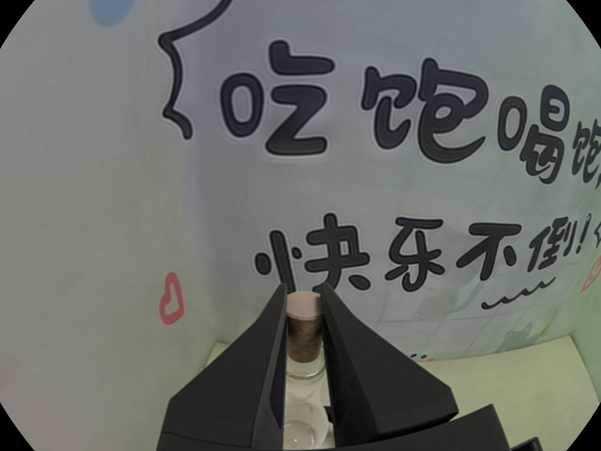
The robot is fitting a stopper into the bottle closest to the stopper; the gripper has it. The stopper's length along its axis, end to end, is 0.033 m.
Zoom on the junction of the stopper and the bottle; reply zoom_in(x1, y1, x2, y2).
zoom_in(250, 280, 350, 380)
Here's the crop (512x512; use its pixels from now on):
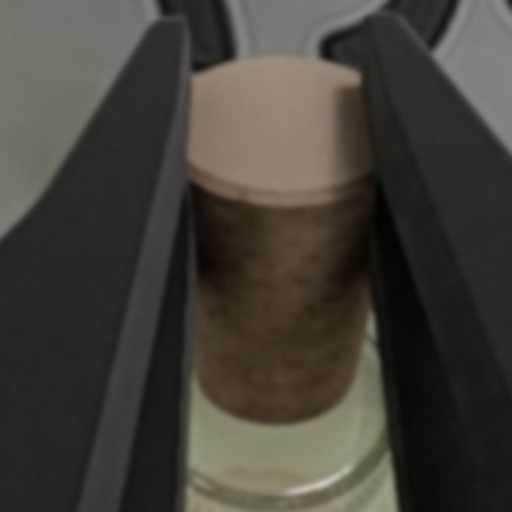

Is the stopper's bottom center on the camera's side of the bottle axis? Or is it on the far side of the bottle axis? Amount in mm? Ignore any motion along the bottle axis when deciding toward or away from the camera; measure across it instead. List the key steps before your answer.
Bottom at [274, 372], bottle at [271, 391]
Gap along the axis ≈ 2.9 mm
Pushed straight in, it lands at [273, 385]
Its miss has a component of 6.8 px away from the camera
Scale that way ≈ 7.98 px/mm
Offset = 6.8 / 7.98 = 0.9 mm
So: Far side, 0.9 mm

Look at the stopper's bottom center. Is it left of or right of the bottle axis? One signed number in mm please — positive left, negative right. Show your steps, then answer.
Bottom at [274, 372], bottle at [271, 391]
Gap along the axis ≈ 2.9 mm
Pushed straight in, it lands at [273, 385]
Its miss has a component of 1.7 px right
Scale that way ≈ 9.52 px/mm
Offset = 1.7 / 9.52 = 0.2 mm
So: -0.2

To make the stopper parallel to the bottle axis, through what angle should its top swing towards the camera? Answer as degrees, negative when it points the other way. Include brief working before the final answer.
Bottom at [274, 372]
30 mm back along its center line: [283, 148]
If it were straight, that would be at [286, 206]
The difference has a component of 63.4 px away from the camera
At about 8.74 px/mm, that's 63.4 / 8.74 = 7.3 mm
Its top leans asin(7.3 / 30) = 14° that way, so its bottom points towards the camera
So: 14

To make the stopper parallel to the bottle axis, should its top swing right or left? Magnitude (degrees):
Right, 1°

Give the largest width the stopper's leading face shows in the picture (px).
163 px

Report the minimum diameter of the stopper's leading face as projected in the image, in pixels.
113 px

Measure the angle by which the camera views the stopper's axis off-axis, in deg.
43°

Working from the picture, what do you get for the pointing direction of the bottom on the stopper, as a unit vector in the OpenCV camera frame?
[-0.02, 0.96, 0.29]

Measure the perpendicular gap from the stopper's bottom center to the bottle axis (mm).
0.9 mm
